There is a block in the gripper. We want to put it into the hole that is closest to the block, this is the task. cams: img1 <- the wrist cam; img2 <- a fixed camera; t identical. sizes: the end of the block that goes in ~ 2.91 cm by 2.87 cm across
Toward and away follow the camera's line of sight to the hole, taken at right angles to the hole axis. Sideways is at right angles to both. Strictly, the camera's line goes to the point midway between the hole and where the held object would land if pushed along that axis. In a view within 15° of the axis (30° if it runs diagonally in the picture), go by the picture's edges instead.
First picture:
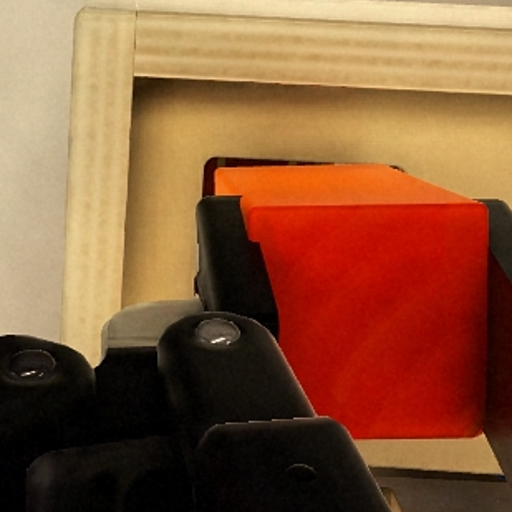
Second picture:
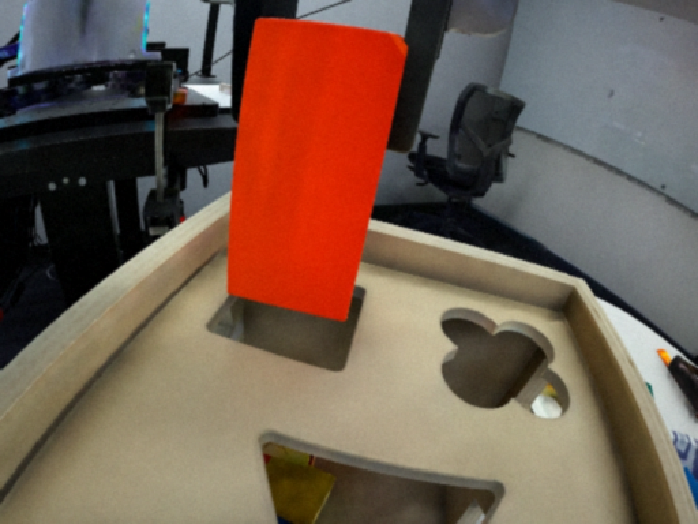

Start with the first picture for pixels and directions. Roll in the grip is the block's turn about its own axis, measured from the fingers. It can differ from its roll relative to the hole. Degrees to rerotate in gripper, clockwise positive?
+2°
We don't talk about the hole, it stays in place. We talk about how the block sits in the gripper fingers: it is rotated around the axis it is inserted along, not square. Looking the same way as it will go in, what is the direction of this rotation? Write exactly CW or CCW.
CCW
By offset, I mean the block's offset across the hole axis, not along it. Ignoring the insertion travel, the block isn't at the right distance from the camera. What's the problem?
It's too close to the camera.
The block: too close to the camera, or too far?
Too close
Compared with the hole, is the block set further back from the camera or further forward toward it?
Further forward
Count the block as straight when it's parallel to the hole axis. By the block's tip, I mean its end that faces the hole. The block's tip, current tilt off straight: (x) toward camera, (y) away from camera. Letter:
y
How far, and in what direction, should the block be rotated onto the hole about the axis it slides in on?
5 degrees clockwise
